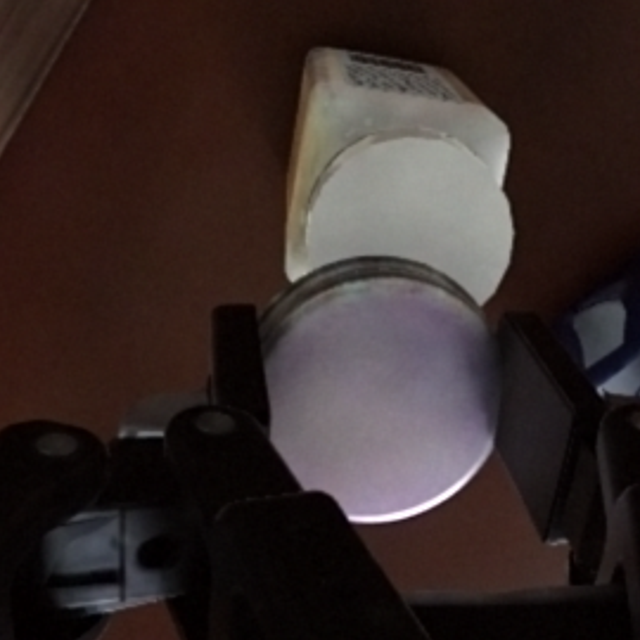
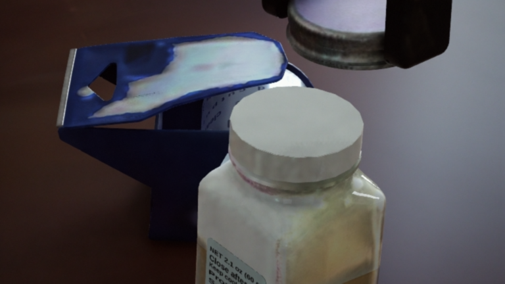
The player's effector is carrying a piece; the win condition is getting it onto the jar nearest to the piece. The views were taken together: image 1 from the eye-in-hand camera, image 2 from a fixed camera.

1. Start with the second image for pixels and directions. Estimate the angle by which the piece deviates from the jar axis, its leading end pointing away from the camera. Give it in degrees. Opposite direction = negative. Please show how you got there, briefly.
Leading end at (364, 33)
10 mm back along its center line: (363, 2)
If it were straight, that would be at (366, 2)
The difference has a component of 0.4 px further from the camera
At about 1.7 px/mm, that's 0.4 / 1.7 = 0.2 mm
Its rear end leans asin(0.2 / 10) = 1° that way, so its leading end points nearer to the camera
Answer: -1
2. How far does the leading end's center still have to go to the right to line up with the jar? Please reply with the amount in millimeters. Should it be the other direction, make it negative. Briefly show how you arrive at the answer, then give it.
Leading end at (364, 33), jar at (296, 120)
Gap along the axis ≈ 26.0 mm
Pushed straight on, it lands at (357, 110)
Its miss has a component of 59.7 px to the right
Scale that way ≈ 3.44 px/mm
Offset = 59.7 / 3.44 = 17.4 mm
Answer: -17.4
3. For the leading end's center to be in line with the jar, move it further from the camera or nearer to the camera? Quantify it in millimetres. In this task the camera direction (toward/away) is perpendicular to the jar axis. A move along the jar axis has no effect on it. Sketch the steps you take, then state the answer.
The second image: leading end at (364, 33), jar at (296, 120)
The first image: leading end at (368, 382), jar at (411, 240)
Let g be the gap along the axis, d the offset away from the second image's camera, and s the offset to the right in the second image
s ≈ 17.4 mm
In the second image it looks 26.1 mm out along the axis: 0.85 g + 0.53 d - 0.01 s = 26.1
In the first image it looks 19.6 mm out along the axis: 0.31 g + 0.92 d + 0.24 s = 19.6
Solving: g = 25.9 mm, d = 8.0 mm
Answer: Nearer, 8.0 mm
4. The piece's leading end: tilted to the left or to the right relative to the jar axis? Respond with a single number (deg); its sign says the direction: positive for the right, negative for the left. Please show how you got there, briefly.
Leading end at (364, 33)
10 mm back along its center line: (363, 2)
If it were straight, that would be at (366, 2)
The difference has a component of 3.4 px to the left
At about 3.55 px/mm, that's 3.4 / 3.55 = 1.0 mm
Its rear end leans asin(1.0 / 10) = 6° that way, so its leading end points to the right
Answer: 6
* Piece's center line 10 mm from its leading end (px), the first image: (378, 406)
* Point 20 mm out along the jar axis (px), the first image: (424, 275)
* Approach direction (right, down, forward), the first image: [0.10, -0.27, 0.96]
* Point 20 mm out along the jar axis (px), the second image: (300, 61)
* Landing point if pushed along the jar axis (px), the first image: (359, 324)
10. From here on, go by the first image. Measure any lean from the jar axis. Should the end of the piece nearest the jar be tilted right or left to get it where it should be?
right
